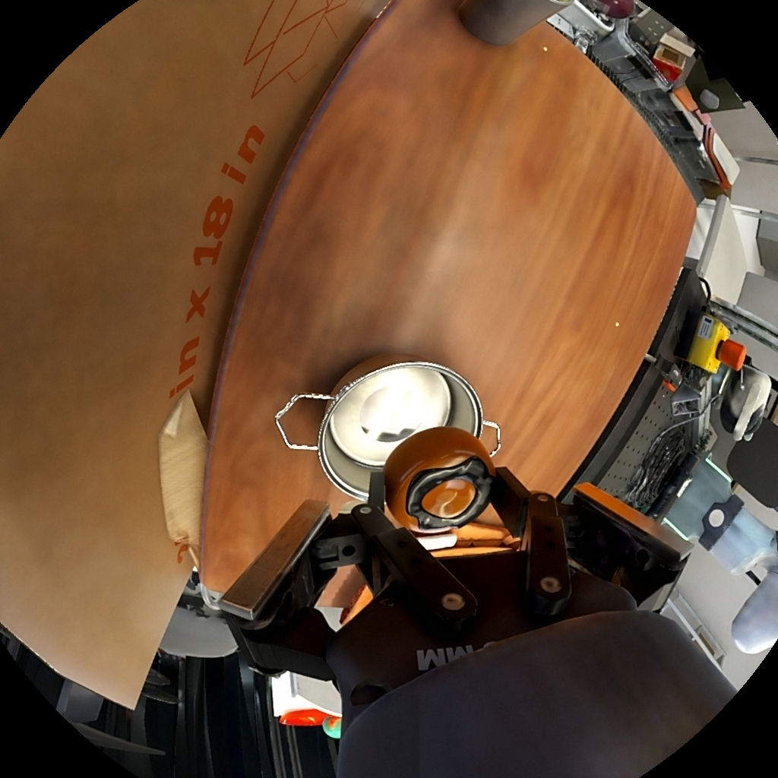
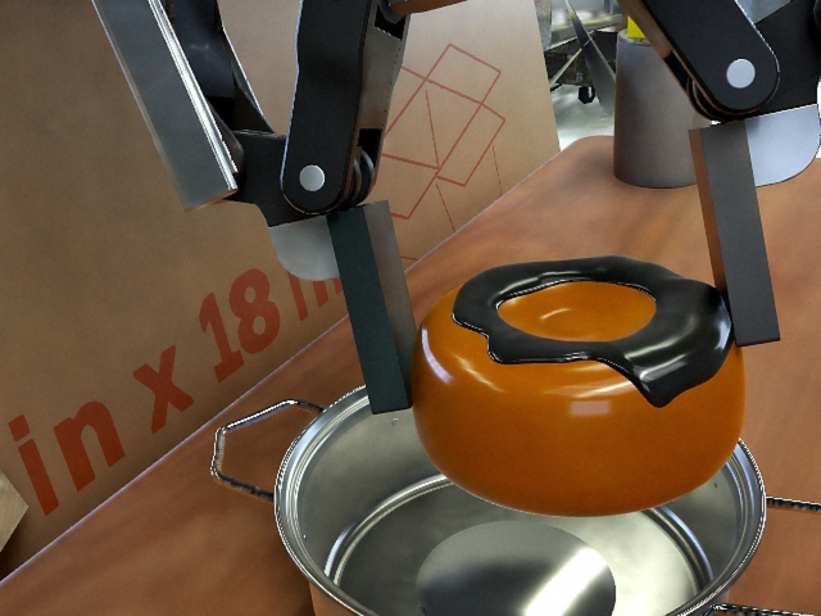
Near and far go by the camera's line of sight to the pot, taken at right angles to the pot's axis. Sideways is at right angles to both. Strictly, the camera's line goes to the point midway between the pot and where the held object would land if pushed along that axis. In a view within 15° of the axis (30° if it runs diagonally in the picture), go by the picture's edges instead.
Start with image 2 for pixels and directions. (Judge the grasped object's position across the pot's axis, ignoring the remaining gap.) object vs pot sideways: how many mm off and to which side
12 mm, right

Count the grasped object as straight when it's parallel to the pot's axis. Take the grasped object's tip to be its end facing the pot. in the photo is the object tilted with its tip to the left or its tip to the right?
right

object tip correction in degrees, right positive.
-2

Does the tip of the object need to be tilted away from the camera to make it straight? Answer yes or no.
yes

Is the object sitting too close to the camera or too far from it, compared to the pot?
Too close
